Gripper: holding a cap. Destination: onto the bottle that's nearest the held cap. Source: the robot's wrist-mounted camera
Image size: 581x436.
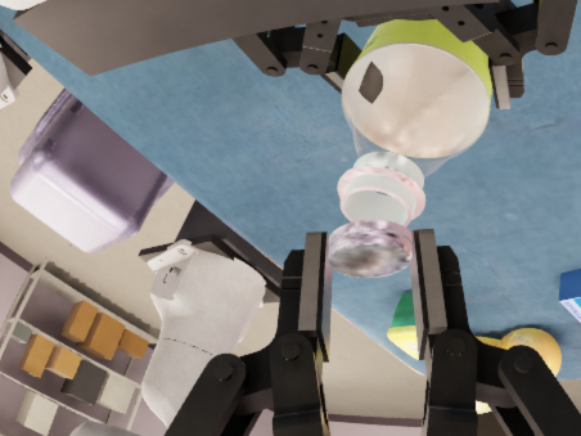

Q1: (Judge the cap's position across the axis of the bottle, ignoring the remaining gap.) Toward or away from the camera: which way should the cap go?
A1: Toward the camera
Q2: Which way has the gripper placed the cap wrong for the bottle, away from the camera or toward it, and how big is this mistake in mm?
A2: Away from the camera, 3.8 mm.
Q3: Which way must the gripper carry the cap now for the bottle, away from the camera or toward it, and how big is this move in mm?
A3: Toward the camera, 3.8 mm.
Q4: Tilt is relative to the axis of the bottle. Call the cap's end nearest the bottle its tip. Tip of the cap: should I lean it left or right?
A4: Right.
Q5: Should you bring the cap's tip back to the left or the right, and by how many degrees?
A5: The right, 15°
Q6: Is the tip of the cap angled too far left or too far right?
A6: Too far left
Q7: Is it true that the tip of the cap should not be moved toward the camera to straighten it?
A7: Yes
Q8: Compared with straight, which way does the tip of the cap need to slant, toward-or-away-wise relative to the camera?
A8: Away from the camera
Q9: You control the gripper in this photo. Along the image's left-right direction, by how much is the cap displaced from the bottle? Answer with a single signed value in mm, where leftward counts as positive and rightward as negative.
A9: -1.0 mm
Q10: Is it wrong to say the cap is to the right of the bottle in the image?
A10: No
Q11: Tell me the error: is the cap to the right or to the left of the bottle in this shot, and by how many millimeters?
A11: To the right, 1.0 millimeters
